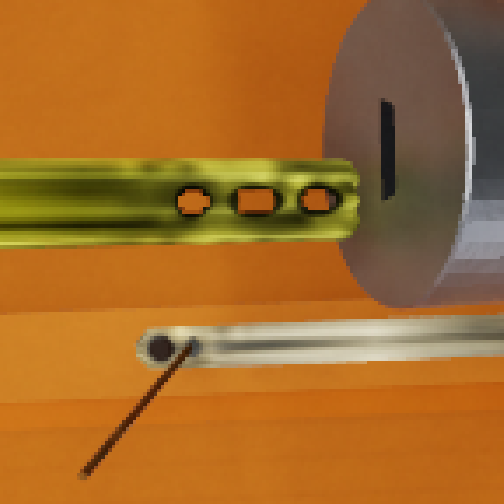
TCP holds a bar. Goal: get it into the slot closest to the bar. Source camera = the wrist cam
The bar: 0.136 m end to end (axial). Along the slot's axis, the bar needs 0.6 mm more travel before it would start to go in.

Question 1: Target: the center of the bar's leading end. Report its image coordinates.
[357, 199]
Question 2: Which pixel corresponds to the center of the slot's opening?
[388, 149]
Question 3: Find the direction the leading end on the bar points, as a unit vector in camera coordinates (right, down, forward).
[0.88, -0.02, 0.48]
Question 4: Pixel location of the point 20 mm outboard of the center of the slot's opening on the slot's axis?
[272, 150]
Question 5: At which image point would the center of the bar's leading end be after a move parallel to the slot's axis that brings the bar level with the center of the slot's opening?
[361, 199]
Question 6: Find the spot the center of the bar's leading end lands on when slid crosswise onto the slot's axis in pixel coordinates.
[384, 149]
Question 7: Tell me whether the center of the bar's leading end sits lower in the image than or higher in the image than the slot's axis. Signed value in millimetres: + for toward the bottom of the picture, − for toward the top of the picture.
+8
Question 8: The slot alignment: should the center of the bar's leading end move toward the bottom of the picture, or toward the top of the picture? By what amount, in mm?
8 mm up
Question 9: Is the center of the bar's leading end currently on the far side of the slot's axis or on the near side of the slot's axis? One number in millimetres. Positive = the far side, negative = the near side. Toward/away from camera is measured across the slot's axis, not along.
+10
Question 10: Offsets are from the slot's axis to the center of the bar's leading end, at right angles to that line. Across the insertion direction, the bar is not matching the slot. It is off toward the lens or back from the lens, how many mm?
Back from the lens, 10 mm.
